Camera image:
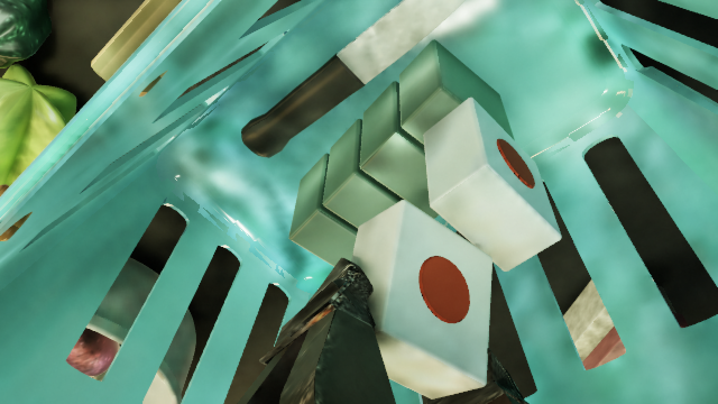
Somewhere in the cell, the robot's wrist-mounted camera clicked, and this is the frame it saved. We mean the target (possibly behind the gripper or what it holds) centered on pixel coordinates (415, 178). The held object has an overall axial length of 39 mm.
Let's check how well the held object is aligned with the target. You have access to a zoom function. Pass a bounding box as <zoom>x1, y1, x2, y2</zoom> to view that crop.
<zoom>190, 0, 580, 390</zoom>
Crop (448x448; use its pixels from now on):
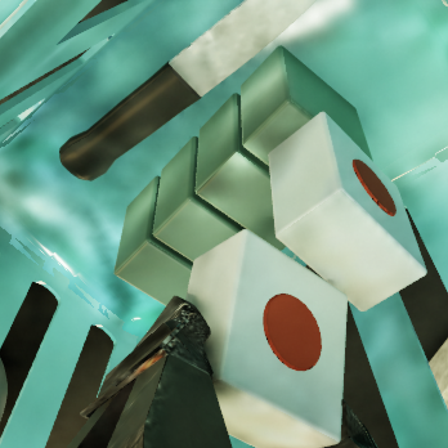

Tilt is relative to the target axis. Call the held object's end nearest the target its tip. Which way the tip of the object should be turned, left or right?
It should be turned to the left.

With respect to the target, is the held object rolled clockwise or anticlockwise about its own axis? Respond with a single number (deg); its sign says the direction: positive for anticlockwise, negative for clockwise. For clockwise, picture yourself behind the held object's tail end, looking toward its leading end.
-0.5

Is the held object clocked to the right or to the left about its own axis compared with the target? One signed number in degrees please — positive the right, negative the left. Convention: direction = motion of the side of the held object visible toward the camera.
0.5

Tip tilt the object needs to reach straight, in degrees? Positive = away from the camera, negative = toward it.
+13.7°

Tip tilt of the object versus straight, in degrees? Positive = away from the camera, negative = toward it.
-13.7°

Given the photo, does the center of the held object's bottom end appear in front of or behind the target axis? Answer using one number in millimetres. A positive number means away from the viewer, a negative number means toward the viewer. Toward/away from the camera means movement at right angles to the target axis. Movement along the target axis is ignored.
-5

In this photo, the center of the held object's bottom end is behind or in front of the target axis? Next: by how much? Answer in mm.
5 mm in front

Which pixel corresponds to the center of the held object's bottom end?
(271, 276)

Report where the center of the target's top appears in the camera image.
(259, 205)

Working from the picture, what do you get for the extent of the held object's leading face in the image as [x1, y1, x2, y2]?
[192, 225, 349, 319]

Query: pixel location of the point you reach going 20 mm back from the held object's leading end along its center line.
(261, 346)

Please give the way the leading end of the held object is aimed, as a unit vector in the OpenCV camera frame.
[0.18, -0.78, 0.60]

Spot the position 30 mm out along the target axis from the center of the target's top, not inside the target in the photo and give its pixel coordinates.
(263, 269)

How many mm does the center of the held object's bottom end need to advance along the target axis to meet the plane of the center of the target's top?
39 mm

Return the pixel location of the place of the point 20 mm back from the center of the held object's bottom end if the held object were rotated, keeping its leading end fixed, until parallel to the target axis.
(275, 333)

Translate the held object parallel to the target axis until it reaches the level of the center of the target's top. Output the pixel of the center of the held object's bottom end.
(264, 190)

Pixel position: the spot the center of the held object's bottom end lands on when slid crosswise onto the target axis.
(265, 291)
